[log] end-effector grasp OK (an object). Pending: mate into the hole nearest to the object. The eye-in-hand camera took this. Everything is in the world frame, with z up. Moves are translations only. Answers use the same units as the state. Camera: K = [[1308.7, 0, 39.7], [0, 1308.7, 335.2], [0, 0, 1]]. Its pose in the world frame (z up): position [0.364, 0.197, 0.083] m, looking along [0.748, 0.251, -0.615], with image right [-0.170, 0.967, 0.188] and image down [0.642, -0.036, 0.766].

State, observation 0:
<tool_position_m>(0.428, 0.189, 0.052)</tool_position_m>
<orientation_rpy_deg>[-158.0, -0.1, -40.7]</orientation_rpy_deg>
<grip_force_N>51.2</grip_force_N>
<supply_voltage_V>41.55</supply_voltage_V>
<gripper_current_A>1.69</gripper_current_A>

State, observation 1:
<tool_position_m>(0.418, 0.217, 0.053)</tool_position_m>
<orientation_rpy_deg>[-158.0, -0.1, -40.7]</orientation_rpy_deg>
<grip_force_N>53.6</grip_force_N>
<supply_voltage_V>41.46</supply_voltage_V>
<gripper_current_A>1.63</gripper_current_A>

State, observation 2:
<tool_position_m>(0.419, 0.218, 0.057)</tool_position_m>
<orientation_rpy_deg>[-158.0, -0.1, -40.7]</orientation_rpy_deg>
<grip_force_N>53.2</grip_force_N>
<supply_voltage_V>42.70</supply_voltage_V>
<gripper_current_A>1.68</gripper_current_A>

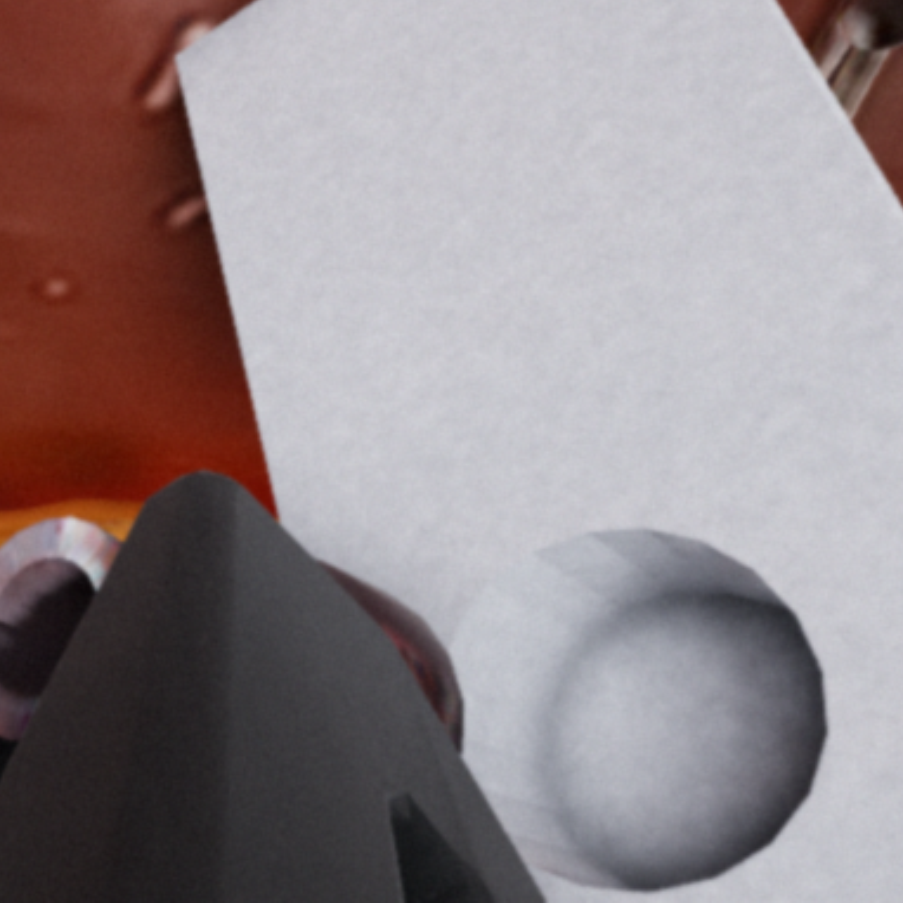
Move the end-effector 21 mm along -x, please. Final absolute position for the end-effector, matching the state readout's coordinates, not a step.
(0.398, 0.218, 0.057)

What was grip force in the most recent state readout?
53.2 N
